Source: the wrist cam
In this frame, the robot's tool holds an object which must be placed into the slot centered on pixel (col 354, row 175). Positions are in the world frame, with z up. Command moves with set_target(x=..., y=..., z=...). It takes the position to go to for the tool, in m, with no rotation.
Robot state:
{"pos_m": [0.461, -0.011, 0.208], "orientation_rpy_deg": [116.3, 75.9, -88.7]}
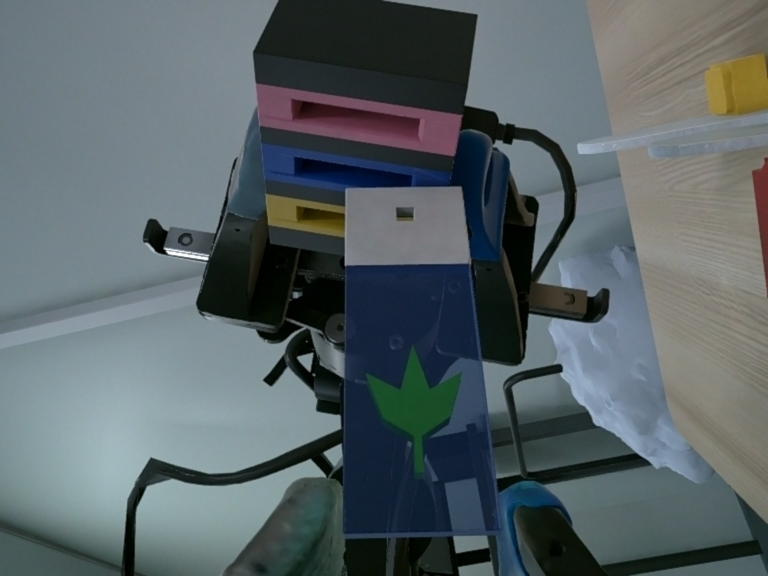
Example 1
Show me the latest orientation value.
[116.3, 75.9, -88.7]
